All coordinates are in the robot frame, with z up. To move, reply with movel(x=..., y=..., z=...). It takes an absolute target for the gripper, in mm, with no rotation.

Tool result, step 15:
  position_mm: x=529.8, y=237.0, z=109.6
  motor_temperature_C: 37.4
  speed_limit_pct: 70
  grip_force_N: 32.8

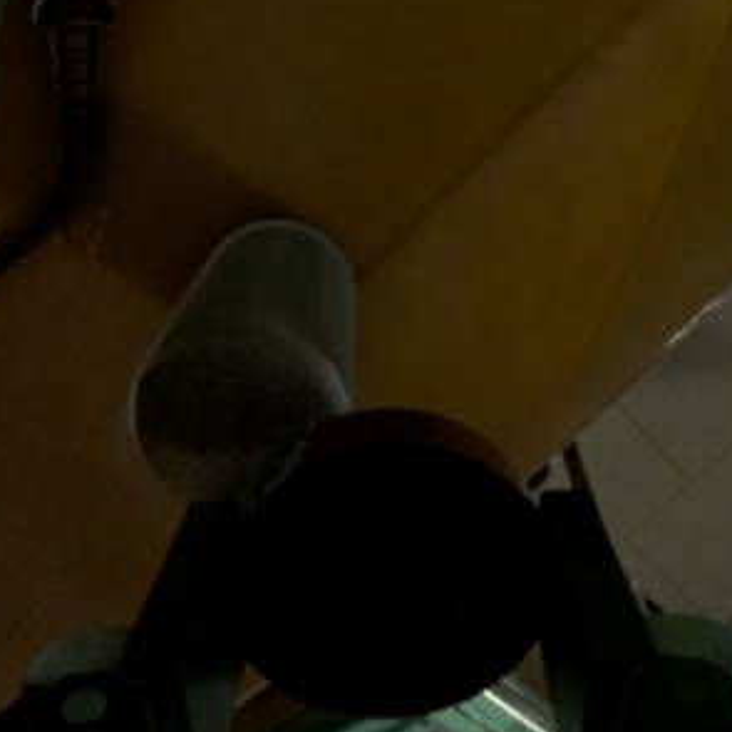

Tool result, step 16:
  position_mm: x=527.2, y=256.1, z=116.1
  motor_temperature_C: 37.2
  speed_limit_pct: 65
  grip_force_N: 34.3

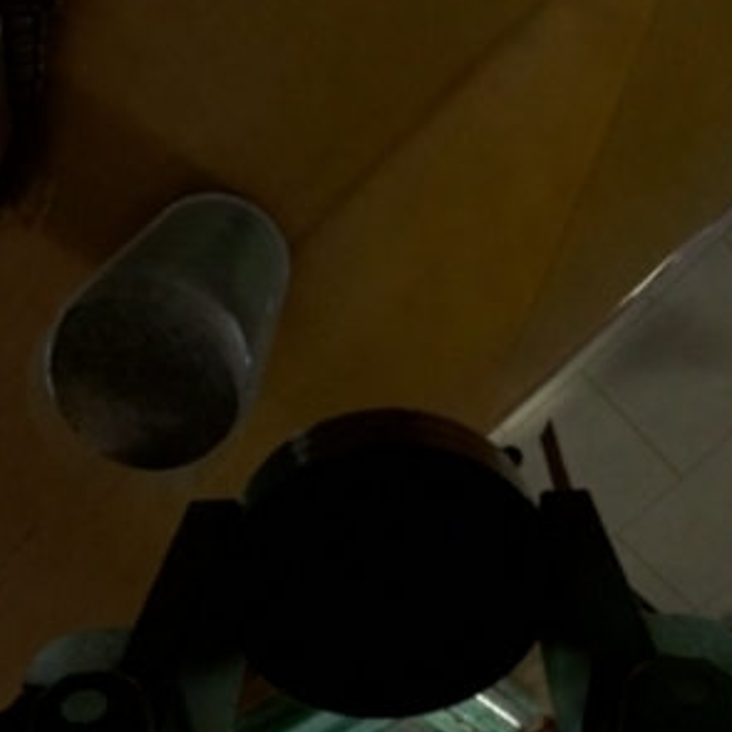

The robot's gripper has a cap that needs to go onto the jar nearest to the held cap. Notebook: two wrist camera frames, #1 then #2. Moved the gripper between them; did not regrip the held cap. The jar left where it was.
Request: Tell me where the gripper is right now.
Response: x=527.2, y=256.1, z=116.1

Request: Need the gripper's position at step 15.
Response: x=529.8, y=237.0, z=109.6

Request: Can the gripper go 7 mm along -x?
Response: movel(x=520.2, y=256.1, z=116.1)
